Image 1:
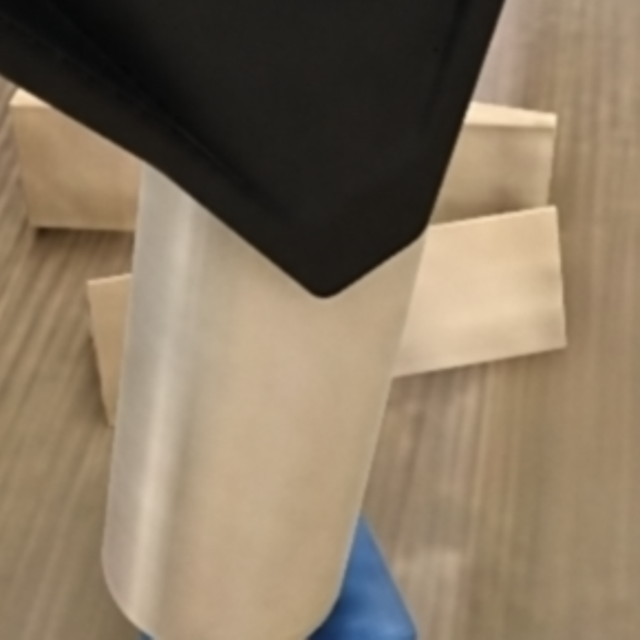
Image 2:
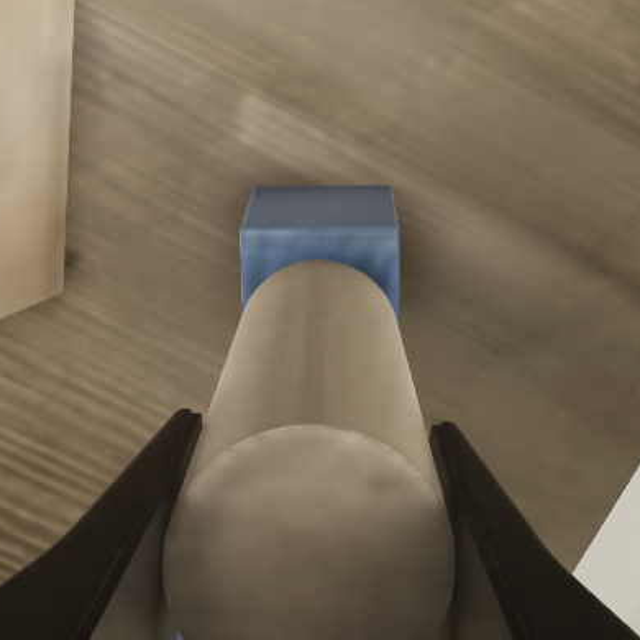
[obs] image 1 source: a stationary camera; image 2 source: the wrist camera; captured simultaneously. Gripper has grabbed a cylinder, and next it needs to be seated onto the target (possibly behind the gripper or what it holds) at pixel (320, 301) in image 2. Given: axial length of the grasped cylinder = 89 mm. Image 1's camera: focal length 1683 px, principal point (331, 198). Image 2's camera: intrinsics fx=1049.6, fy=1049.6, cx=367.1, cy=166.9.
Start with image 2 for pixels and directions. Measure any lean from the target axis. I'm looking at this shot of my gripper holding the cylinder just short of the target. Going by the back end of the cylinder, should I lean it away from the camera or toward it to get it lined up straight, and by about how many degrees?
Away from the camera, 9°
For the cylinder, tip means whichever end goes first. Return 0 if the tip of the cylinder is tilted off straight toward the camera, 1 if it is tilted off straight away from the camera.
1
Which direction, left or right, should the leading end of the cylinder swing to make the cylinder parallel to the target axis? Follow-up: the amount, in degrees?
0°
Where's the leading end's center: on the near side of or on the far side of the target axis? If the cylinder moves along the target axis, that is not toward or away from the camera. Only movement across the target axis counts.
Far side
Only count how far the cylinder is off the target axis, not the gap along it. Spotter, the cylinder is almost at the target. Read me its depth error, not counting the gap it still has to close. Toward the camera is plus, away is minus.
-5.5 mm
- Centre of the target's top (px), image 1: (267, 570)
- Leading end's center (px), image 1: (223, 559)
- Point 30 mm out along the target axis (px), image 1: (261, 404)
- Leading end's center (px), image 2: (318, 338)
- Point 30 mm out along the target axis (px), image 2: (316, 372)
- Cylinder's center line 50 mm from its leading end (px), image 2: (315, 432)
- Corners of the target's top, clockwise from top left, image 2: (238, 228), (399, 226), (399, 372), (243, 374)
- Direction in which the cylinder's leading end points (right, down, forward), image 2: [-0.04, -0.09, 0.99]
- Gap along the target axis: 4.1 mm
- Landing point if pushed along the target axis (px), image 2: (319, 329)
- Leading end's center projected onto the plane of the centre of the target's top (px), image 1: (224, 580)
